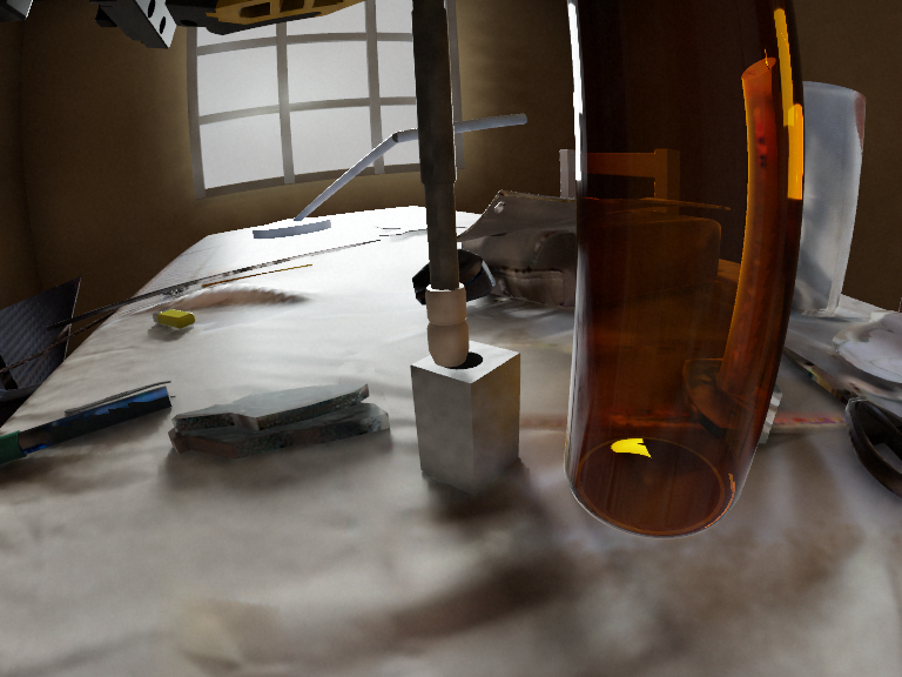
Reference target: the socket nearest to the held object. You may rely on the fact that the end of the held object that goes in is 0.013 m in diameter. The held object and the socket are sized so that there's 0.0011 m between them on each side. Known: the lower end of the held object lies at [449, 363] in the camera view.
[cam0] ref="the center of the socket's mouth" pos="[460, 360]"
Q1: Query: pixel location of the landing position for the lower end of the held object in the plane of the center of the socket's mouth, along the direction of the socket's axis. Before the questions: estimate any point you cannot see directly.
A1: [450, 368]
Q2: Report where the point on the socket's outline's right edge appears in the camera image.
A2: [483, 358]
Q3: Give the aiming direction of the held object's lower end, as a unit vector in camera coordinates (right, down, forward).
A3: [0.06, 0.93, 0.35]
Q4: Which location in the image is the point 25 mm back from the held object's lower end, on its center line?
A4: [445, 288]
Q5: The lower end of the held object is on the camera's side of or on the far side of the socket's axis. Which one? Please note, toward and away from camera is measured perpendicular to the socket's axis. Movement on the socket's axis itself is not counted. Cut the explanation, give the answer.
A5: Camera's side
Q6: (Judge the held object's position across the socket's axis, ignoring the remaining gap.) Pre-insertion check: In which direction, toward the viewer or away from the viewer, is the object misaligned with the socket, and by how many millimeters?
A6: Toward the viewer, 6.4 mm
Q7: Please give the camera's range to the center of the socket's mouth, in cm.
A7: 15.0 cm
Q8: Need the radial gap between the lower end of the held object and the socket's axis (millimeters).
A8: 7.4
